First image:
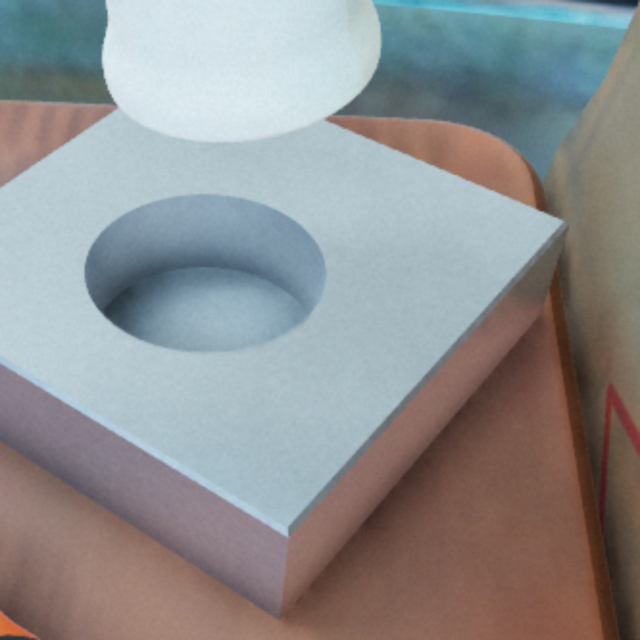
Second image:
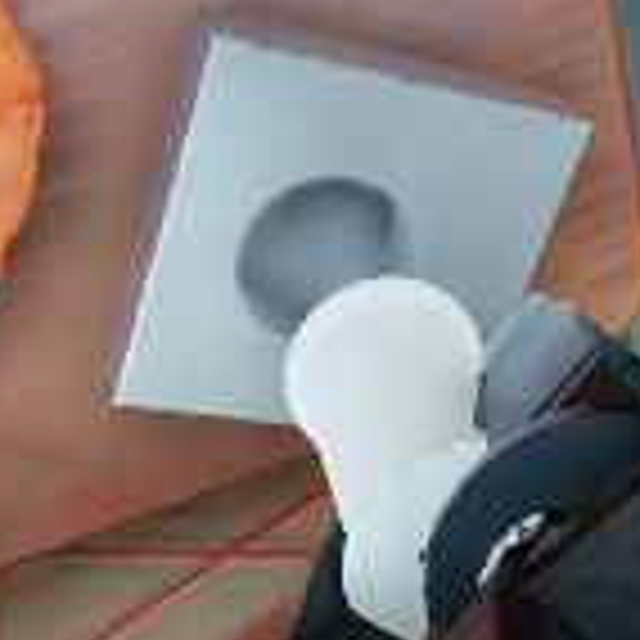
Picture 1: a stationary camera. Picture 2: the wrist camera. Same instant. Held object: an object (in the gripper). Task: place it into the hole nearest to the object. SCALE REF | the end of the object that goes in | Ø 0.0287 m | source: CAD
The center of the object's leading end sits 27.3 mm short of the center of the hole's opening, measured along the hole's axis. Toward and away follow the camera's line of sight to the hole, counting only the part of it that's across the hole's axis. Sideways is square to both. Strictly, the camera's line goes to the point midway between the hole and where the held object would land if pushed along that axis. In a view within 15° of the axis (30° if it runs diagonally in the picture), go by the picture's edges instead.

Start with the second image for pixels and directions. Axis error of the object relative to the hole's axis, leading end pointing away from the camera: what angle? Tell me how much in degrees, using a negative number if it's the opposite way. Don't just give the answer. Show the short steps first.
Leading end at x=382, y=367
30 mm back along its center line: x=433, y=472
If it were straight, that would be at x=449, y=491
The difference has a component of 23.0 px toward the camera
At about 6.07 px/mm, that's 23.0 / 6.07 = 3.8 mm
Its back end leans asin(3.8 / 30) = 7° that way, so its leading end points away from the camera
=> +7

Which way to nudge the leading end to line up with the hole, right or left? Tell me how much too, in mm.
Left, 0.1 mm

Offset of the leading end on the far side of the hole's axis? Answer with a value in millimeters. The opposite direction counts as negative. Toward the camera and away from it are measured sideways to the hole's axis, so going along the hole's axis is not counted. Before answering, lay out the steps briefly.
The second image: leading end at x=382, y=367, hole at x=326, y=262
The first image: leading end at x=242, y=63, hole at x=205, y=267
Let g be the gap along the axis, d the offset away from the second image's camera, and s the offset to the right in the second image
s ≈ 0.1 mm
In the second image it looks 17.1 mm out along the axis: 0.51 g + 0.86 d = 17.1
In the first image it looks 21.1 mm out along the axis: 0.77 g + 0.06 d + 0.64 s = 21.1
Solving: g = 27.0 mm, d = 3.9 mm
=> +3.9

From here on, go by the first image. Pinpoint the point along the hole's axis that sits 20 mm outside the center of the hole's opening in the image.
x=206, y=125

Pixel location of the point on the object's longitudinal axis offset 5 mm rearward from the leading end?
x=237, y=18

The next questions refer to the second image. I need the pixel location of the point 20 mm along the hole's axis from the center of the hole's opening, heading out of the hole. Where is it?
x=359, y=323

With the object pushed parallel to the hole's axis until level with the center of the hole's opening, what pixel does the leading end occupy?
x=335, y=279

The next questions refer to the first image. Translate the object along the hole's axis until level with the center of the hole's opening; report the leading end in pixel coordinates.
x=234, y=266

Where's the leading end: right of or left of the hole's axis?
Right

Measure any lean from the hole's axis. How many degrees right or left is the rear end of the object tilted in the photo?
7° left.

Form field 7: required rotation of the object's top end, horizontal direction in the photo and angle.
Right, 7°

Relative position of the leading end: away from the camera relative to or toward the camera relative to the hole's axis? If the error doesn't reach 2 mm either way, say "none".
none
